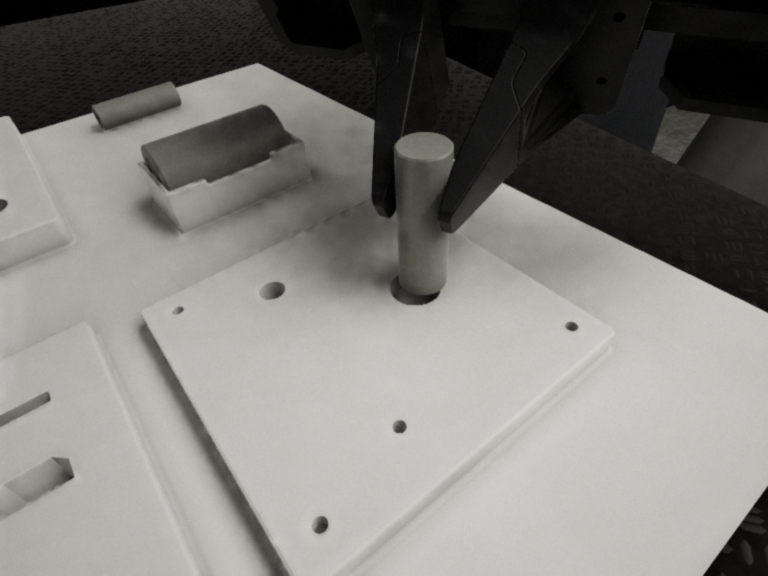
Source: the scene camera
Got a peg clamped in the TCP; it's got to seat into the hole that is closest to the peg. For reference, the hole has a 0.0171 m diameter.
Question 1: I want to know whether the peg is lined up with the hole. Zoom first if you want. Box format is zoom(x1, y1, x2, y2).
zoom(300, 120, 550, 370)
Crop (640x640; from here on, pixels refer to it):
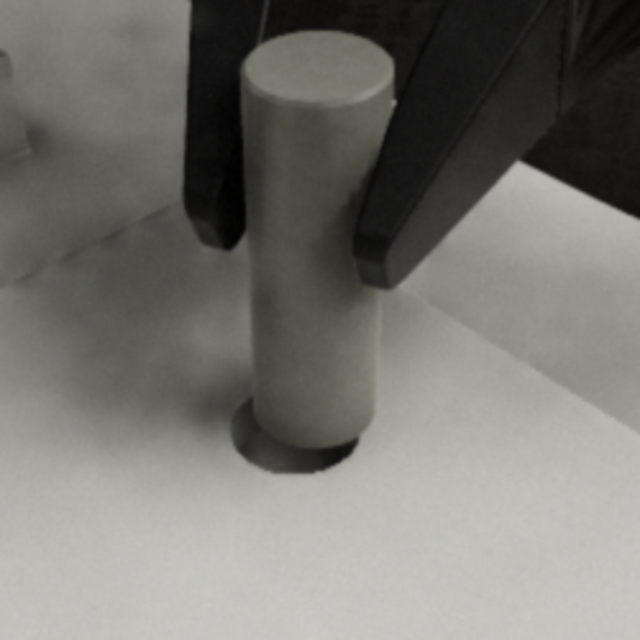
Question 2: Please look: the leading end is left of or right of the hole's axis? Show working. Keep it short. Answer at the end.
Leading end at [314, 408], hole at [295, 427]
Gap along the axis ≈ 1.4 mm
Pushed straight in, it lands at [314, 415]
Its miss has a component of 19.7 px right
Scale that way ≈ 7.54 px/mm
Offset = 19.7 / 7.54 = 2.6 mm
So: right
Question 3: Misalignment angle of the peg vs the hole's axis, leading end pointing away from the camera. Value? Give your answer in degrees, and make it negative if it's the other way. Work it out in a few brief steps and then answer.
If it were straight, the peg would be seen about 48° from end-on
It's seen about 46° from end-on
Its back end leans 48 - 46 = 2° toward the camera, so its leading end points away from the camera
So: 2
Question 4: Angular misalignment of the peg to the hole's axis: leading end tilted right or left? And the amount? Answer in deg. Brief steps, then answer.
Leading end at [314, 408]
30 mm back along its center line: [315, 220]
If it were straight, that would be at [310, 216]
The difference has a component of 5.5 px right
At about 8.66 px/mm, that's 5.5 / 8.66 = 0.6 mm
Its back end leans asin(0.6 / 30) = 1° that way, so its leading end points left
So: 1° left
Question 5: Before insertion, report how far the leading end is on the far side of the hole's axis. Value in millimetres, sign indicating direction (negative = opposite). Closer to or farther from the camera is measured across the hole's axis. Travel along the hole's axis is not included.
2.1
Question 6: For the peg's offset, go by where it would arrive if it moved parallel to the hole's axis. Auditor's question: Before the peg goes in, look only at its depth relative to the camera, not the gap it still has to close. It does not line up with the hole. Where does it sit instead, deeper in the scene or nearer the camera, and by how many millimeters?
Deeper in the scene, 2.1 mm
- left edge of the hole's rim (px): [229, 429]
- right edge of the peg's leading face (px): [375, 407]
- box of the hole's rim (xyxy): [230, 384, 360, 473]
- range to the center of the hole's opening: 16.3 cm
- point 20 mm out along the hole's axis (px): [290, 307]
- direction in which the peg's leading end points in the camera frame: [0.05, 0.71, 0.70]
